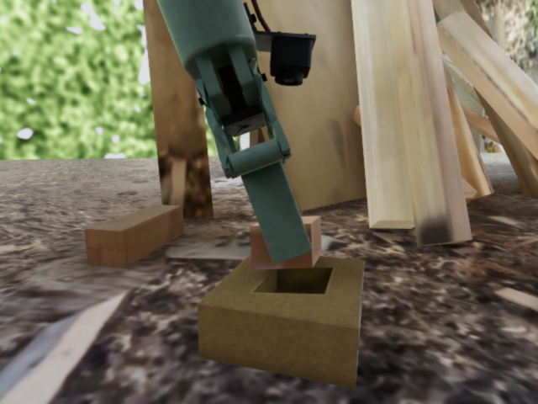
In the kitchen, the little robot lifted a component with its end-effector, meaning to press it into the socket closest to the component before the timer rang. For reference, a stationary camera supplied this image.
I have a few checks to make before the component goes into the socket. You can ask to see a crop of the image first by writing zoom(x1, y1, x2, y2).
zoom(200, 170, 370, 340)
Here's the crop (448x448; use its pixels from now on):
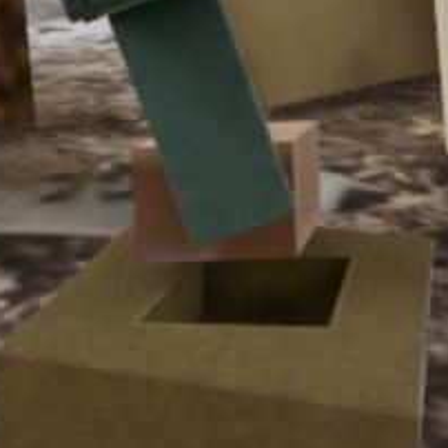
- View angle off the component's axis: 75.9 degrees
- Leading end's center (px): (235, 239)
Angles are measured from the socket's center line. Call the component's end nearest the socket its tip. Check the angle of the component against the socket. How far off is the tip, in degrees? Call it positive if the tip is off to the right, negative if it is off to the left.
+3.4°
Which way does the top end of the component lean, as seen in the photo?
Left
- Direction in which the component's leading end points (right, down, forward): [0.04, 1.00, 0.08]
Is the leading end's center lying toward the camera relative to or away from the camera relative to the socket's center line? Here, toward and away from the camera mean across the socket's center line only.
Away
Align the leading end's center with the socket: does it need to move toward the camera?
Yes
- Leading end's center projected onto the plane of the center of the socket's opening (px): (235, 257)
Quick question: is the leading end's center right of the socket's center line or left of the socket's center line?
Left
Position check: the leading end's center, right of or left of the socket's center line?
Left
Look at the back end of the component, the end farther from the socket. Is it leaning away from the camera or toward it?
Away
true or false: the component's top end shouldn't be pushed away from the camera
true
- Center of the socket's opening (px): (254, 287)
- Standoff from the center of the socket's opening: 5 mm
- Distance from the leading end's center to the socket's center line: 18 mm
